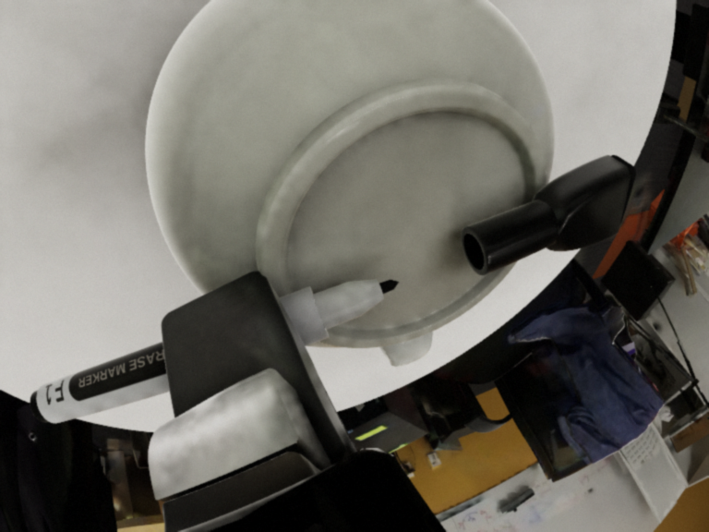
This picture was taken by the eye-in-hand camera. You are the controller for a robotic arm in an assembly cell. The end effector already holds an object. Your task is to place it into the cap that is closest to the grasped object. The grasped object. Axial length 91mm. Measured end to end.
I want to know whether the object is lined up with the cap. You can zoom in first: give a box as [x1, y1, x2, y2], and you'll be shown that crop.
[280, 130, 540, 390]
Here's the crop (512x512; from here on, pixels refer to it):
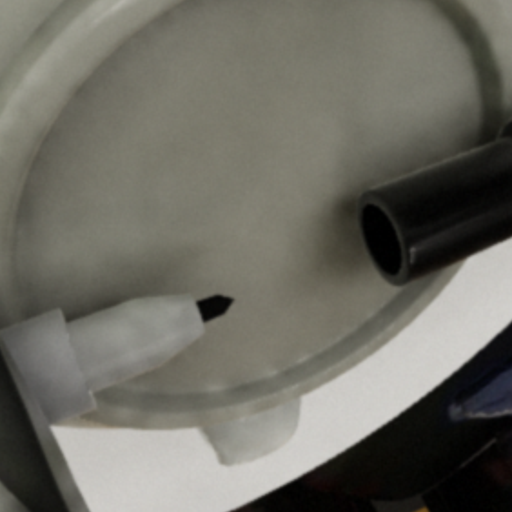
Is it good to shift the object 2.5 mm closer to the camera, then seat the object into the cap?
Yes. It's already straight, so go ahead.
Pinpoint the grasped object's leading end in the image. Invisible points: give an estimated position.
(235, 298)
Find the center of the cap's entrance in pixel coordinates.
(381, 239)
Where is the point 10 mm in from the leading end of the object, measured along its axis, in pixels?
(137, 336)
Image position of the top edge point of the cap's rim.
(367, 204)
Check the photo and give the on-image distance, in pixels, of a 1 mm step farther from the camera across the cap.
4.2
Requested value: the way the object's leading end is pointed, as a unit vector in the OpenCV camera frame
[0.93, -0.34, 0.11]
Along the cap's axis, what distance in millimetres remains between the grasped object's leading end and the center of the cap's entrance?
15.4 mm
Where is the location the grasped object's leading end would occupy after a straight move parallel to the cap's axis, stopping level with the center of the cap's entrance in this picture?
(372, 244)
